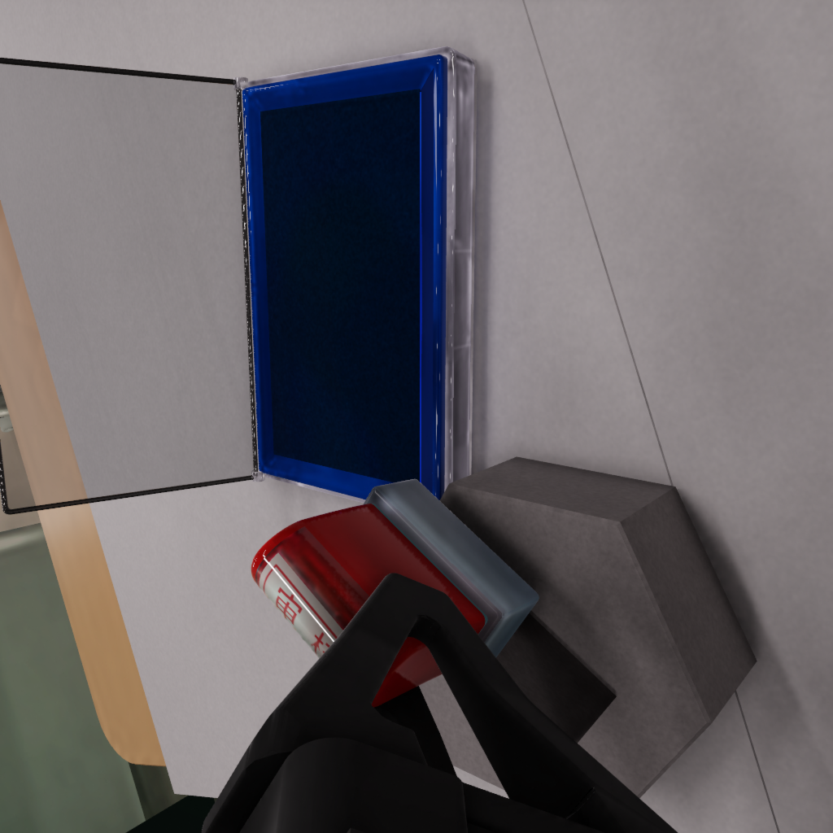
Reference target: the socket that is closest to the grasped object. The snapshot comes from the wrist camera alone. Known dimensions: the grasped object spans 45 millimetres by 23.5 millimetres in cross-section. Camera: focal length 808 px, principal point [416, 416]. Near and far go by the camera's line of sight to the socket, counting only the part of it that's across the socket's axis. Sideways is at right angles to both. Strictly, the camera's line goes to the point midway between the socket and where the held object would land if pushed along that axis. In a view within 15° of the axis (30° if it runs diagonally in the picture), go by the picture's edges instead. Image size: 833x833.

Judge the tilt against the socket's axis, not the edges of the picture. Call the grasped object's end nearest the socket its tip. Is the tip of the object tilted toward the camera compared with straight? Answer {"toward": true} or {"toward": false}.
{"toward": false}

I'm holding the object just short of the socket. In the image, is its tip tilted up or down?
Down

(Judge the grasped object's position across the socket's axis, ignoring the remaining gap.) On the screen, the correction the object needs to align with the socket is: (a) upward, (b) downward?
(b) downward

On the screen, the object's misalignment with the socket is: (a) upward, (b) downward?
(a) upward

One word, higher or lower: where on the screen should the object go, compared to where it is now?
lower
